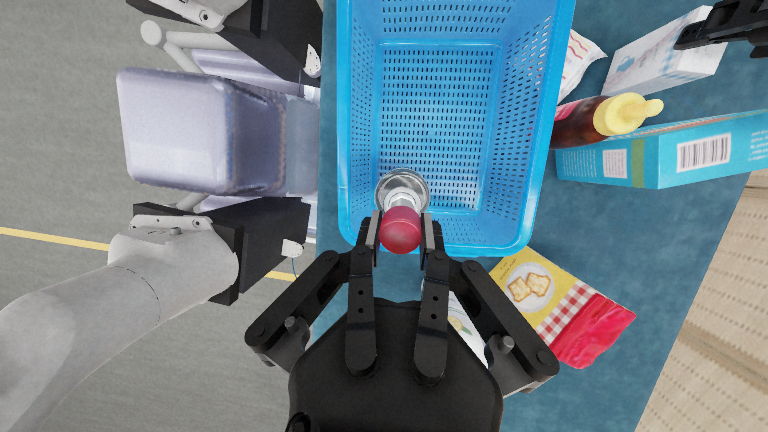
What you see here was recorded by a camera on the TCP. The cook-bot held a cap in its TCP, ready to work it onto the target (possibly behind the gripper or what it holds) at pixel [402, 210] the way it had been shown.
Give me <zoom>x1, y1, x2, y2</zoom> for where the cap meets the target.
<zoom>350, 160, 450, 260</zoom>
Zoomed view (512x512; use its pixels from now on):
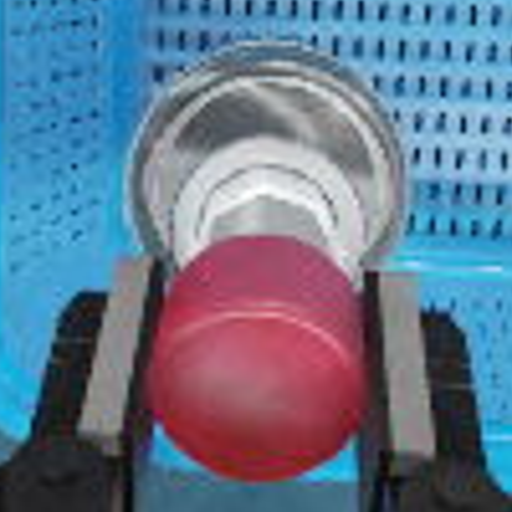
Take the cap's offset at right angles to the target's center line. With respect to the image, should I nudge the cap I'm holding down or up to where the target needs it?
up
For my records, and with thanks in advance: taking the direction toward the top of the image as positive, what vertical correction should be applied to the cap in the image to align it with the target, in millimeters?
+7.5 mm
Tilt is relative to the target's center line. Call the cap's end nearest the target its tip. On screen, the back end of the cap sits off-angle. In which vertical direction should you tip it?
Up
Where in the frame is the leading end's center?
[262, 322]
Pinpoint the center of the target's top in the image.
[267, 259]
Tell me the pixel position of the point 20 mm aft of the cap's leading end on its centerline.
[256, 396]
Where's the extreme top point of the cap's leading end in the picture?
[263, 232]
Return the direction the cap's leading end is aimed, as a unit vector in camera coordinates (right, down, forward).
[0.10, -0.47, 0.88]
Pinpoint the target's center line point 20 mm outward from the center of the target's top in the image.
[267, 289]
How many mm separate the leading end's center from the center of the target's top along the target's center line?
Unclear from nearly end-on: roughly 0 to 14 mm. A side view would settle it.
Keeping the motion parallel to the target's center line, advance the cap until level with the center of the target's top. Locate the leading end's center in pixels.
[262, 306]
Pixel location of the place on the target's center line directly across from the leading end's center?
[267, 273]
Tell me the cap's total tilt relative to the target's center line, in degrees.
15 deg
